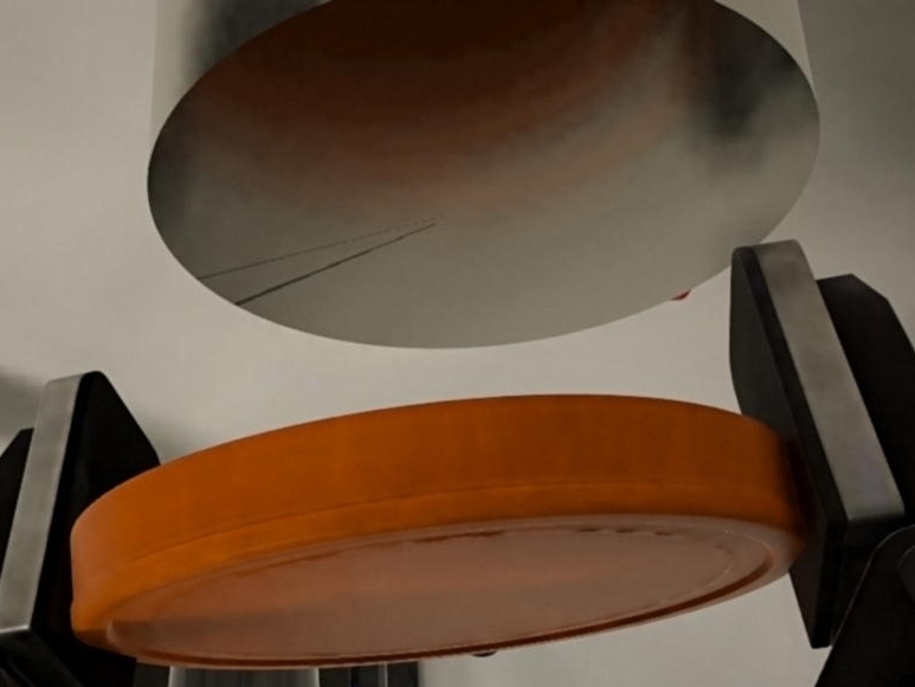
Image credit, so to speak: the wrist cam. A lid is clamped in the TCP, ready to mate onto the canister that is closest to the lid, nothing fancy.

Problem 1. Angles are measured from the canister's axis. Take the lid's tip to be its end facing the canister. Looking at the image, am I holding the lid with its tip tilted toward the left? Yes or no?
Yes
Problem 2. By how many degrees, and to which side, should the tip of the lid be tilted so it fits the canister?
5° to the right
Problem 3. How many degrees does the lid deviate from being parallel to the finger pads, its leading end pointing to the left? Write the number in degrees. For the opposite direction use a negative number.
0
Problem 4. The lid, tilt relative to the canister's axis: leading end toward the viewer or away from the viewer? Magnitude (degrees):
2 degrees toward
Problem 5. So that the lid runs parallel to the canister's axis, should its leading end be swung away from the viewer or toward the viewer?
away
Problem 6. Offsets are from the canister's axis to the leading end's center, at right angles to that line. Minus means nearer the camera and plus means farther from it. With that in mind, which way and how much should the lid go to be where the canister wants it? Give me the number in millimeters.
-9.1 mm
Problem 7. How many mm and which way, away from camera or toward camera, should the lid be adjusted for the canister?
9.1 mm toward the camera.
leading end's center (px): x=422, y=524
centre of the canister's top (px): x=471, y=209
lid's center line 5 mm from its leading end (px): x=428, y=568
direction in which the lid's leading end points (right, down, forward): [-0.09, -0.94, 0.32]
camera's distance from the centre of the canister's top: 12.9 cm
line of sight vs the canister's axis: 58 degrees
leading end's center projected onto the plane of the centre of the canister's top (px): x=412, y=255
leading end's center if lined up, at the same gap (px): x=488, y=496
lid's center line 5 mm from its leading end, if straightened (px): x=424, y=568
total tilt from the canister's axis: 5 degrees
